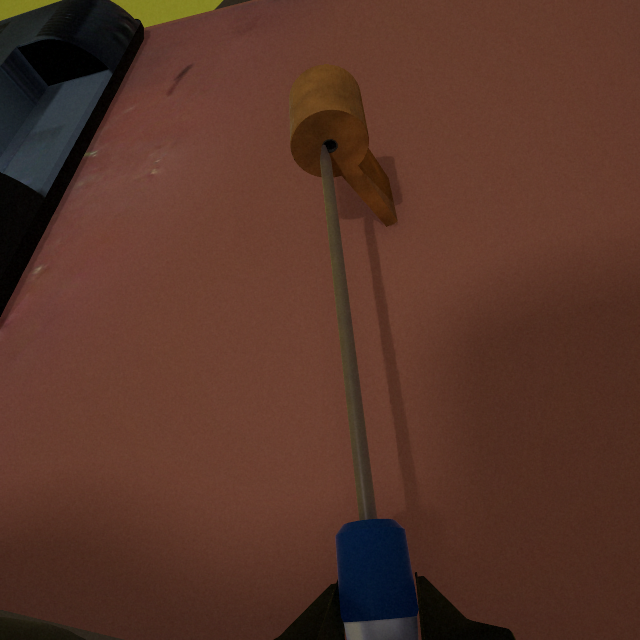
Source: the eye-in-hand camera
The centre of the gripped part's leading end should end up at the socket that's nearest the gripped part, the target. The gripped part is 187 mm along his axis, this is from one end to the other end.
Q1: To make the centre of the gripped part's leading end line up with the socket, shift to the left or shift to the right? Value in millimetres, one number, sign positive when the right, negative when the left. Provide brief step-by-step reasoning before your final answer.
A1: Leading end at (323, 146), socket at (329, 146)
Gap along the axis ≈ 0.2 mm
Pushed straight in, it lands at (323, 146)
Its miss has a component of 6.0 px to the left
Scale that way ≈ 2.72 px/mm
Offset = 6.0 / 2.72 = 2.2 mm
So: 2.2
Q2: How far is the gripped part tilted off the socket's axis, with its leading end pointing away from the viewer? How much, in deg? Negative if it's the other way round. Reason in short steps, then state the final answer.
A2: If it were straight, the gripped part would be seen about 35° from end-on
It's seen about 38° from end-on
Its back end leans 38 - 35 = 3° away from the viewer, so its leading end points toward the viewer
So: -3
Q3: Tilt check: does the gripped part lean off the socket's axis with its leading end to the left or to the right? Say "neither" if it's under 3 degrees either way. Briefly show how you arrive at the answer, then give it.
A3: Leading end at (323, 146)
50 mm back along its center line: (336, 251)
If it were straight, that would be at (333, 245)
The difference has a component of 2.6 px to the right
At about 3.23 px/mm, that's 2.6 / 3.23 = 0.8 mm
Its back end leans asin(0.8 / 50) = 1° that way, so its leading end points to the left
So: neither
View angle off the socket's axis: 35 degrees
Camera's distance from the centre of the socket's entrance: 18.4 cm
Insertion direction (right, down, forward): [-0.05, -0.82, 0.57]
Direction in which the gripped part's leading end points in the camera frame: [-0.07, -0.85, 0.53]
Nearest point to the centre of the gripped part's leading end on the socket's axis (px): (329, 146)
